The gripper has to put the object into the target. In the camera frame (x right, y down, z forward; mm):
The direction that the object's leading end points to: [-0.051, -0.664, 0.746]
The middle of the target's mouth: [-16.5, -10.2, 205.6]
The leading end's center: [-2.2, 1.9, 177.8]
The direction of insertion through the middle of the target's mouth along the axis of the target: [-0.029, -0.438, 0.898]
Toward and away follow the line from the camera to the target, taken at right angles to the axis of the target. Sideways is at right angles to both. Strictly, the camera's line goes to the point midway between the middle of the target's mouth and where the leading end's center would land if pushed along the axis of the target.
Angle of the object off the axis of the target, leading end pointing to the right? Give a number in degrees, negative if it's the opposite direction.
-2

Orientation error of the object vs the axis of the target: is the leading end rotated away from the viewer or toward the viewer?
toward

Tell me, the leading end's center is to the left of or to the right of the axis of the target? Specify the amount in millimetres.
right, 13.3 mm
